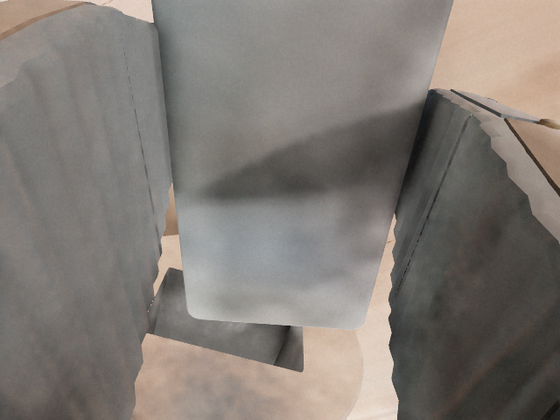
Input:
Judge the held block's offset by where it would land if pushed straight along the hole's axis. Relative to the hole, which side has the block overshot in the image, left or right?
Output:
Right
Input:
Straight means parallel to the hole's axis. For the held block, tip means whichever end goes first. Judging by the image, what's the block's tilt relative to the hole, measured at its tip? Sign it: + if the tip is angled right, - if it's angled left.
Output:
12.6°
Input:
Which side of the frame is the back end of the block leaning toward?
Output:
Left
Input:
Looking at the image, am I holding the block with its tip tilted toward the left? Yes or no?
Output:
No
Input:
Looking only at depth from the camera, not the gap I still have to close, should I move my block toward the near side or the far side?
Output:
Toward the far side.
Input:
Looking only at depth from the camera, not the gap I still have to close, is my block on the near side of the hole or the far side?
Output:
It's on the near side.
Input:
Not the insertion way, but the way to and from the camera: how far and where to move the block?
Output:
1.6 mm farther from the camera
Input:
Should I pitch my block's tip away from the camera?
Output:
No.
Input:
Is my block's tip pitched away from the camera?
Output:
Yes.
